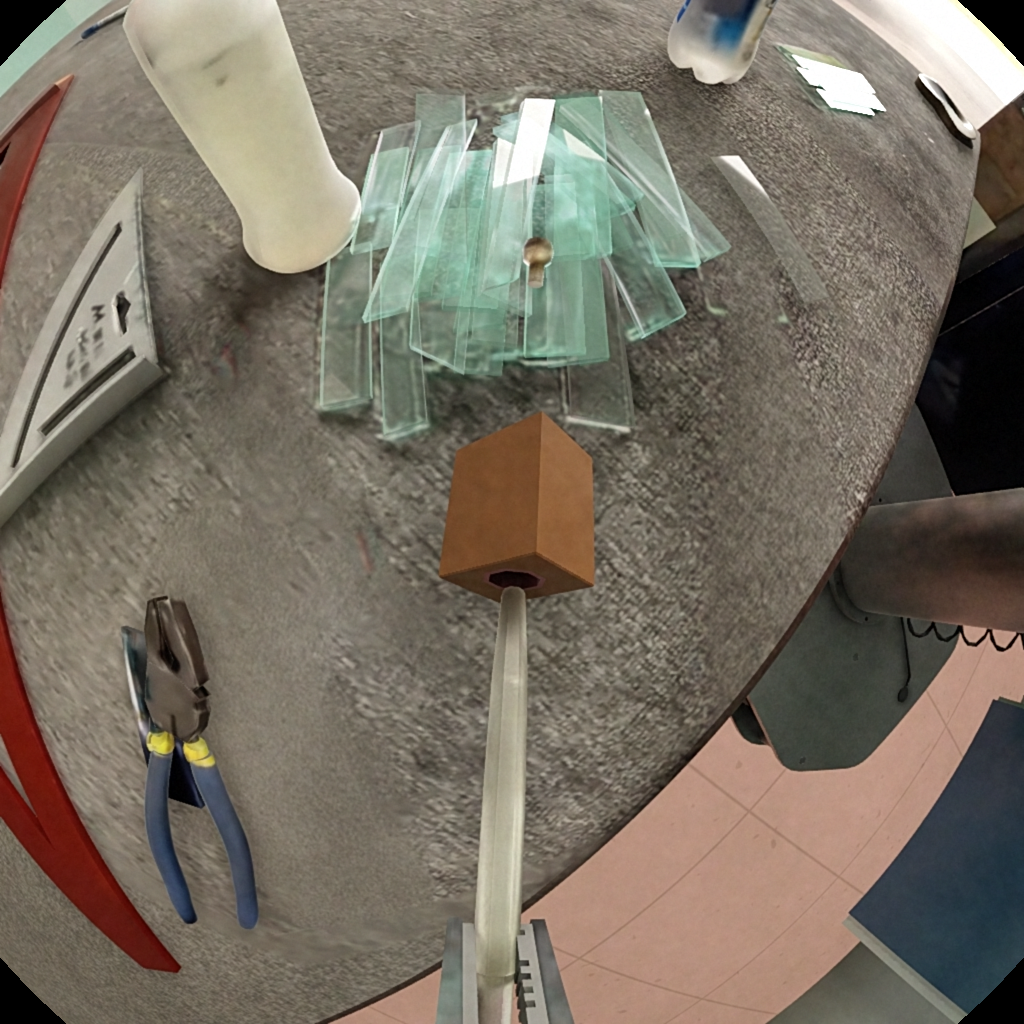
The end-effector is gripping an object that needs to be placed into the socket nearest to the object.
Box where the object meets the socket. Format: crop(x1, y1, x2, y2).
crop(420, 520, 600, 700)
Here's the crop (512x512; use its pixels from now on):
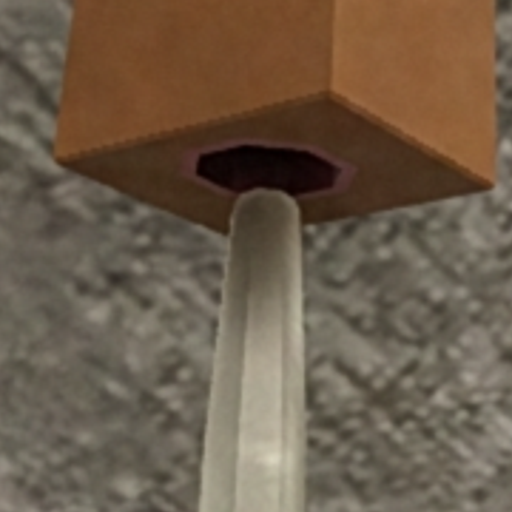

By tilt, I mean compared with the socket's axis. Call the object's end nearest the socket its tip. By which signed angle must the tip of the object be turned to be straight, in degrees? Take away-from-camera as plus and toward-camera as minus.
-10.3°

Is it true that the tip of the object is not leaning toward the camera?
Yes

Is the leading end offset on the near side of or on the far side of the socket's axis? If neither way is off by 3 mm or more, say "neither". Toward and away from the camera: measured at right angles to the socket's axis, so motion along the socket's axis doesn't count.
Far side

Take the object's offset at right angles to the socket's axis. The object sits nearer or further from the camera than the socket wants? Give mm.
Further, 4.9 mm.

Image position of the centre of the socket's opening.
[267, 172]

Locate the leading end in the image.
[265, 202]

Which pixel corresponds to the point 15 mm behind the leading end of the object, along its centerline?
[260, 330]

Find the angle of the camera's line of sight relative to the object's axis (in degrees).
61.1

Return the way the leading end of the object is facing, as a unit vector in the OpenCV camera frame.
[0.04, -0.78, 0.62]

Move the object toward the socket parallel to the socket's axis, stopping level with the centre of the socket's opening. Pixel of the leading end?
[266, 187]

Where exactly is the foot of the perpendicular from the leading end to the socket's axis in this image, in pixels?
[266, 187]
